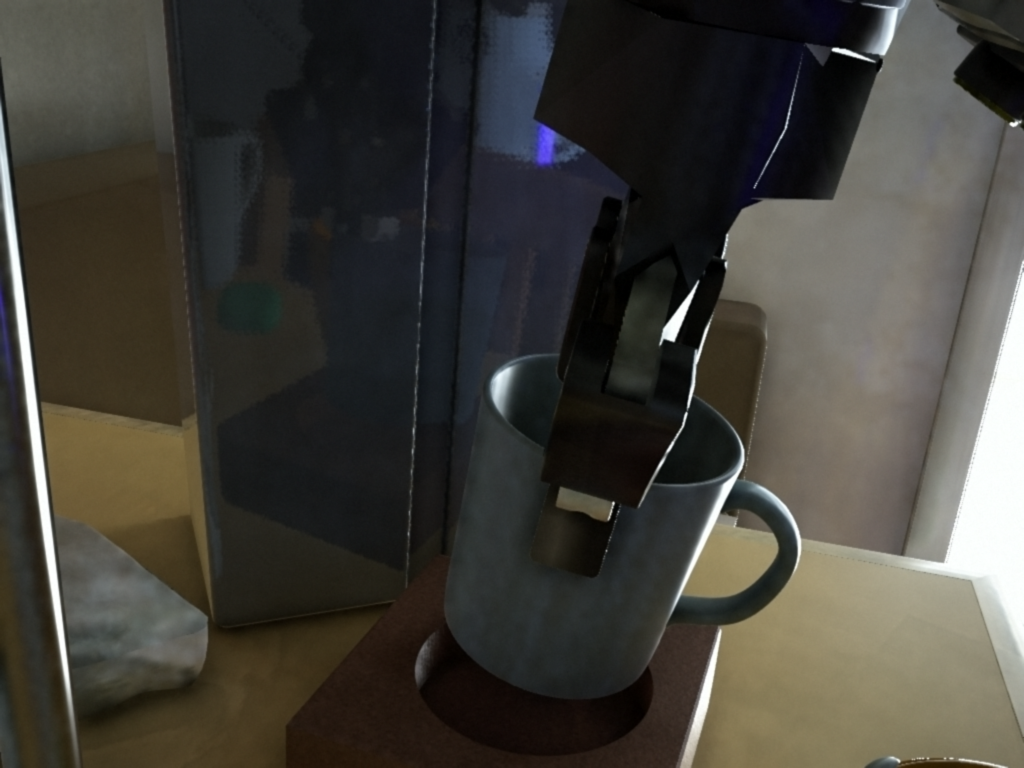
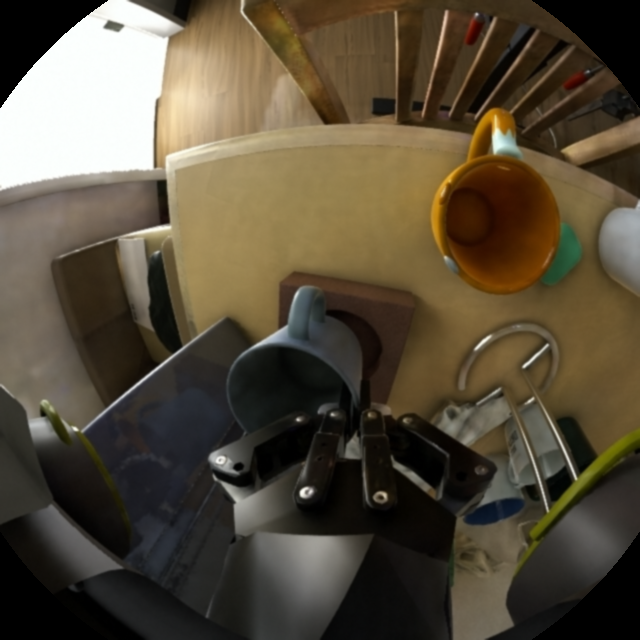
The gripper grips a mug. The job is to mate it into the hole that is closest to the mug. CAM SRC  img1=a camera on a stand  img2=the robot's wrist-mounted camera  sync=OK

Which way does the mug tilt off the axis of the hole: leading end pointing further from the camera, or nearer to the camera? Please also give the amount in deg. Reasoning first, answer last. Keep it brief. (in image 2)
If it were straight, the mug would be seen about 36° from end-on
It's seen about 26° from end-on
Its back end leans 36 - 26 = 10° nearer to the camera, so its leading end points further from the camera
Final answer: further, 10°

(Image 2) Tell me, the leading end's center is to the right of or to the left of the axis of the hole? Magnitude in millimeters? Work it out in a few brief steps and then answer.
Leading end at (319, 355), hole at (337, 351)
Gap along the axis ≈ 11.7 mm
Pushed straight in, it lands at (322, 348)
Its miss has a component of 14.4 px to the left
Scale that way ≈ 1.05 px/mm
Offset = 14.4 / 1.05 = 13.7 mm
Final answer: left, 13.7 mm
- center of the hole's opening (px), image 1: (534, 671)
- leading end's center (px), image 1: (547, 622)
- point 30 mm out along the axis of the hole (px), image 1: (541, 600)
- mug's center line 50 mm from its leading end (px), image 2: (304, 380)
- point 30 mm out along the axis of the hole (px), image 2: (330, 369)
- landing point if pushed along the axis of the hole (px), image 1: (544, 649)

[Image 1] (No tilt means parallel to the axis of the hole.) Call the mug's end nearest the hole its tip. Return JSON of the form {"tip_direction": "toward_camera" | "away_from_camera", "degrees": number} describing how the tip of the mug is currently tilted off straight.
{"tip_direction": "away_from_camera", "degrees": 4}

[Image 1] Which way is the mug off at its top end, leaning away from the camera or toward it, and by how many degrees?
Toward the camera, 4°
